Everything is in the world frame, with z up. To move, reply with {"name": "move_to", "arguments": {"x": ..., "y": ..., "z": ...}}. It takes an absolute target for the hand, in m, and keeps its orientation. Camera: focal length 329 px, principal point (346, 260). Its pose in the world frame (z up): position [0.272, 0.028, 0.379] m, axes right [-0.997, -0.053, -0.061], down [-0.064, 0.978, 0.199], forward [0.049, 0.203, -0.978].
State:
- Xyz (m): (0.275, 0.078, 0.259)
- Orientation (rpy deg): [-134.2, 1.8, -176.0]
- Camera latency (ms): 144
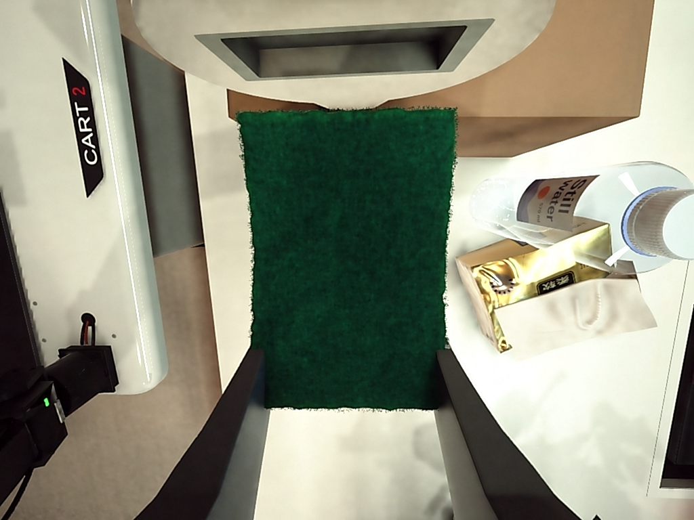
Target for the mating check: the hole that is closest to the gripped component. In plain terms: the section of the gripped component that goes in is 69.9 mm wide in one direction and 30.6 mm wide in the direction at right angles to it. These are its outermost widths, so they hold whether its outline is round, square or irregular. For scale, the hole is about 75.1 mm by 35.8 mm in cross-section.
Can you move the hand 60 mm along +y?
{"name": "move_to", "arguments": {"x": 0.275, "y": 0.138, "z": 0.259}}

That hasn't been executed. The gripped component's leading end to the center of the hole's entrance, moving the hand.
{"name": "move_to", "arguments": {"x": 0.277, "y": 0.056, "z": 0.254}}

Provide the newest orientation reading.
[-134.2, 1.8, -176.0]
